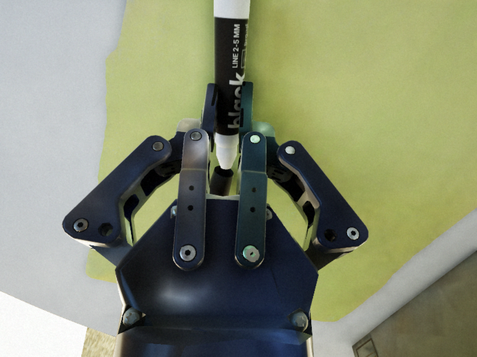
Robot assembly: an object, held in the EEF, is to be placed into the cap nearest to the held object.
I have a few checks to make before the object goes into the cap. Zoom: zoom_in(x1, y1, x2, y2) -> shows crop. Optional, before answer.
zoom_in(180, 100, 280, 200)
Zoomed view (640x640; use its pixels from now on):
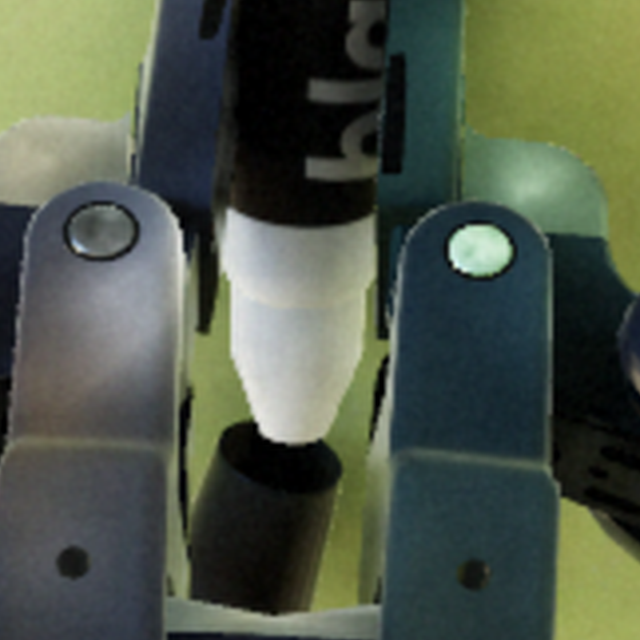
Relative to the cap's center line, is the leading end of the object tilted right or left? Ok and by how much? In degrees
right, 13°
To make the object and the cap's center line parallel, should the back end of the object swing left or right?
right
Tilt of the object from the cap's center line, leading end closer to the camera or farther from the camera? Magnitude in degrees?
farther, 3°
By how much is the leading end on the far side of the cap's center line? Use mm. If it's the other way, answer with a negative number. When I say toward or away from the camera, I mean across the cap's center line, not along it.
-2.1
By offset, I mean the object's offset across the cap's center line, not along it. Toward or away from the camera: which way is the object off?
Toward the camera
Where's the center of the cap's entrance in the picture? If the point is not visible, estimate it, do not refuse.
x=280, y=457
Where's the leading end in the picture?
x=293, y=424
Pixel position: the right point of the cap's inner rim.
x=341, y=476
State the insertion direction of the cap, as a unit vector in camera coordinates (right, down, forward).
[-0.28, 0.80, 0.53]
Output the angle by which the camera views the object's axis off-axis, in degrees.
58°
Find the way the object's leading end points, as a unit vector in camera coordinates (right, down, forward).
[-0.06, 0.82, 0.57]
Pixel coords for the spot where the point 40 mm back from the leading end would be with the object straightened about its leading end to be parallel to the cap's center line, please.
x=395, y=97
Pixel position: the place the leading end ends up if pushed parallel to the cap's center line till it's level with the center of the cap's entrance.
x=280, y=467
